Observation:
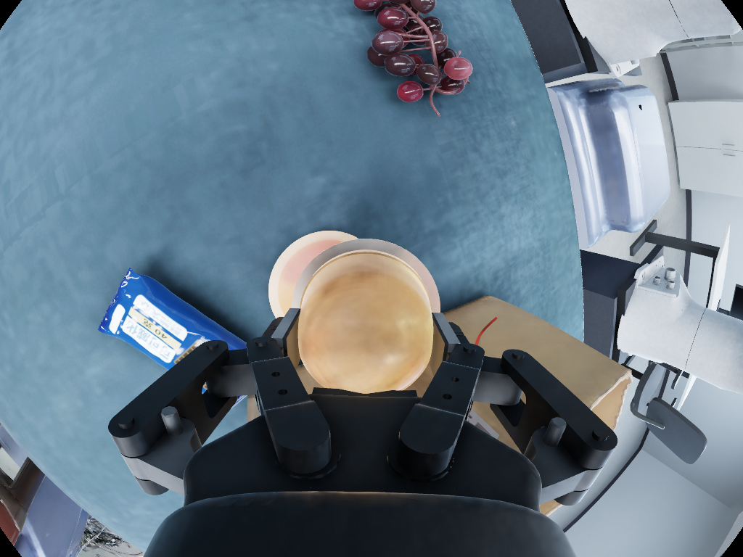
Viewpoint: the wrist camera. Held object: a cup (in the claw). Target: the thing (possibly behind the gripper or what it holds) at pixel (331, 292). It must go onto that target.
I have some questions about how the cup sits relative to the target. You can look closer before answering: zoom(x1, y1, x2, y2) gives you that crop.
zoom(210, 230, 470, 490)
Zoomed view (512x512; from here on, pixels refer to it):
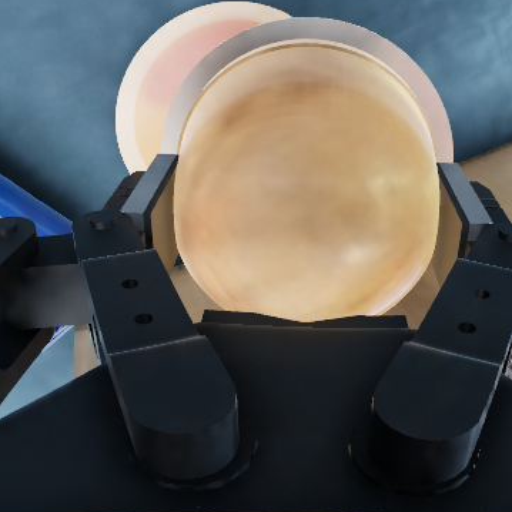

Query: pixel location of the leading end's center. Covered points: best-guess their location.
(313, 170)

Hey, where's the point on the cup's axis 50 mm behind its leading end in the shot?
(314, 255)

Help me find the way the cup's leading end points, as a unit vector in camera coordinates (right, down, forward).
[-0.01, -0.26, 0.96]

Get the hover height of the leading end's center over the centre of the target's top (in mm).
53.5 mm

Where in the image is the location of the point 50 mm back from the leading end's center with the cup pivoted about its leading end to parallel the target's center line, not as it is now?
(386, 246)

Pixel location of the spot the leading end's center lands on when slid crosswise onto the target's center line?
(278, 173)

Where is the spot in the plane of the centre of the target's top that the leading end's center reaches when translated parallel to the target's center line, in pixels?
(266, 121)

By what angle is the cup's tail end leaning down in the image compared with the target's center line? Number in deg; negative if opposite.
+0.8

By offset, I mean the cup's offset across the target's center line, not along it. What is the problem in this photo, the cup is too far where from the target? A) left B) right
B

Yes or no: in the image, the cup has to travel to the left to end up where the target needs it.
Yes
